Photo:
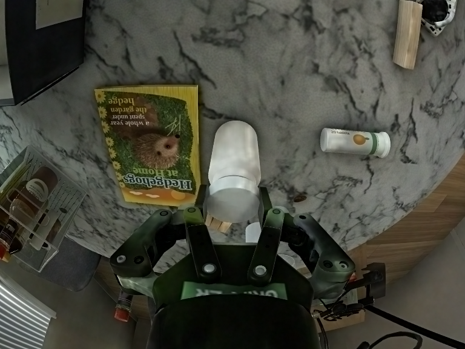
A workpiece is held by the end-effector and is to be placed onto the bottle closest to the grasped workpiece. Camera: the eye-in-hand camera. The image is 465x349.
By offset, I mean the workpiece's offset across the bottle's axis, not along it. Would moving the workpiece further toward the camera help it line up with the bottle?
No
